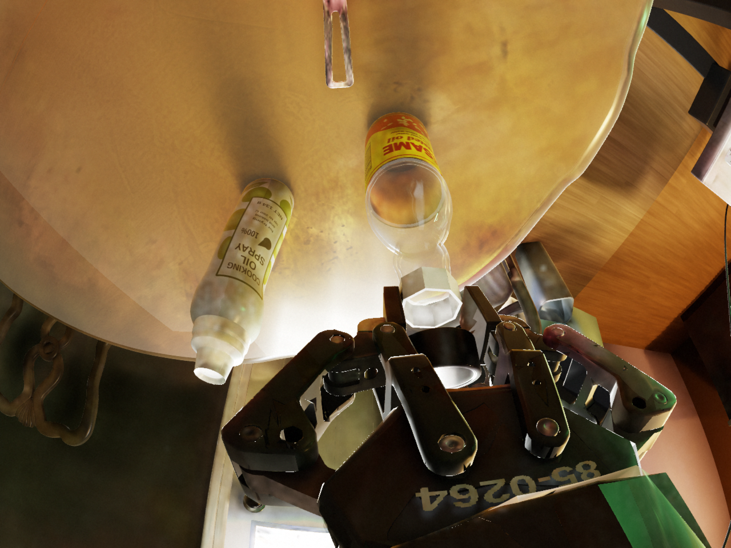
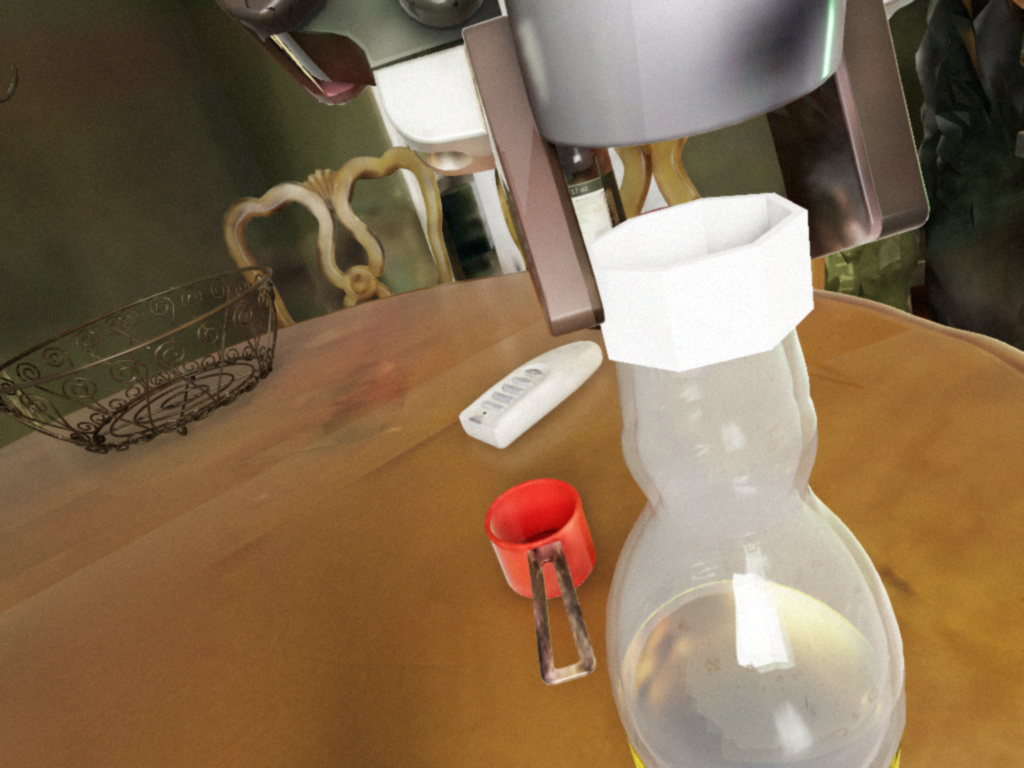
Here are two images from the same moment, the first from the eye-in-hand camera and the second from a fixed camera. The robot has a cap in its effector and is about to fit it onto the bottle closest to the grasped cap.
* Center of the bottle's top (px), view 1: [430, 309]
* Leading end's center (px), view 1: [436, 344]
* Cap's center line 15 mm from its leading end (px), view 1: [440, 376]
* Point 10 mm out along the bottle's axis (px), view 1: [433, 326]
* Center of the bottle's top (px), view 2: [684, 229]
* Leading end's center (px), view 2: [676, 93]
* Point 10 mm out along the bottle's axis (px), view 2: [672, 155]
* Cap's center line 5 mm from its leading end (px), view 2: [672, 47]
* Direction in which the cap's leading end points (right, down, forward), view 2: [0.25, 0.77, 0.58]
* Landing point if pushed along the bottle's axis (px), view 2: [697, 233]
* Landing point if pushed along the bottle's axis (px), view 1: [431, 314]
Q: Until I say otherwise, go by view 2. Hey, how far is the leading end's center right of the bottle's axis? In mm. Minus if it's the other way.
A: 1.6
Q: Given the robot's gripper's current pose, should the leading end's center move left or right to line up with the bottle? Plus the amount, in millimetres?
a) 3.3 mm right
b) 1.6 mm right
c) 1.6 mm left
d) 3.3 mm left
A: c
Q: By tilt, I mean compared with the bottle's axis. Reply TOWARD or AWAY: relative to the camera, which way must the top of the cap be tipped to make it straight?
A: AWAY
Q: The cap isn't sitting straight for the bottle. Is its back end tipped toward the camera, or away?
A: Toward
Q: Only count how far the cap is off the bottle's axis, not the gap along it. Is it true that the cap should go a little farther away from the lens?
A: Yes
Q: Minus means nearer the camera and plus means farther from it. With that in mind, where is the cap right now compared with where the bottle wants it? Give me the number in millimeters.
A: -3.1 mm
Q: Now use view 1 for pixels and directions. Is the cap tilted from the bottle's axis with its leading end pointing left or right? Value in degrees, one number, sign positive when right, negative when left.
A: 1.2
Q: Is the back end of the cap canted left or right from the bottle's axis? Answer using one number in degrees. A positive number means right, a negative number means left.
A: -1.2
